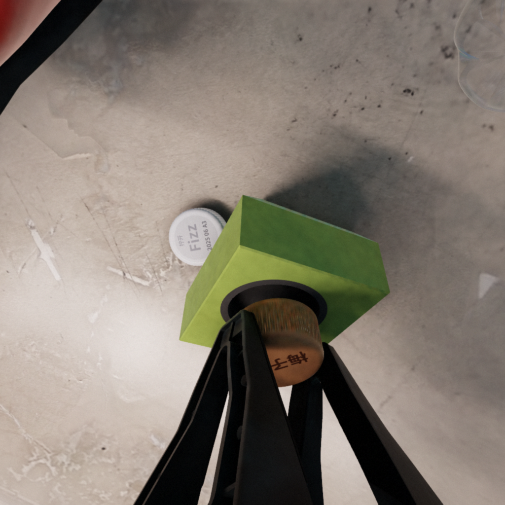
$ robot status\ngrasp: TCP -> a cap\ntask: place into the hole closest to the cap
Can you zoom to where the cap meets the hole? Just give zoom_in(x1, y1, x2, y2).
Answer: zoom_in(190, 230, 370, 410)
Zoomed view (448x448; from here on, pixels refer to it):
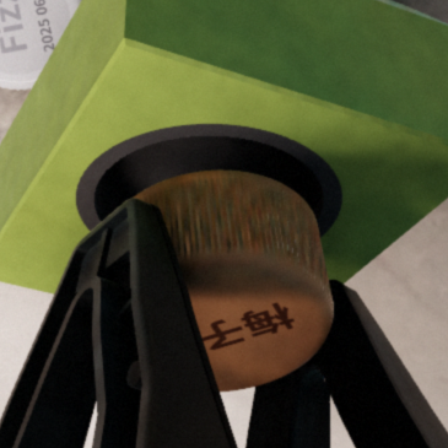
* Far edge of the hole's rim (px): x=209, y=263
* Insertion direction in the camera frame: [0.02, -0.75, 0.66]
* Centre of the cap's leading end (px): x=211, y=242

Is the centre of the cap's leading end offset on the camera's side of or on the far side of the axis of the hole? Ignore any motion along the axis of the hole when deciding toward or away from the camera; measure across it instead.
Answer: Far side

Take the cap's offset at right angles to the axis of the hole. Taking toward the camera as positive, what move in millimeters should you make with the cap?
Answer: 0.6 mm

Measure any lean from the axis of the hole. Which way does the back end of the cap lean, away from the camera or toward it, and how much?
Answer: Toward the camera, 8 degrees.

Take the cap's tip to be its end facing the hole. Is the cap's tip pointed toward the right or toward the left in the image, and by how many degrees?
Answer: Toward the left, 4°

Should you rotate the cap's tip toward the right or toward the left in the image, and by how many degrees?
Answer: Toward the right, 4°
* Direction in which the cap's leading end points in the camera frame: [-0.05, -0.65, 0.76]
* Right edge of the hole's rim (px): x=323, y=203
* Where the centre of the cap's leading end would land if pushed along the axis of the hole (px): x=210, y=207
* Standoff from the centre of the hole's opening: 5.9 mm
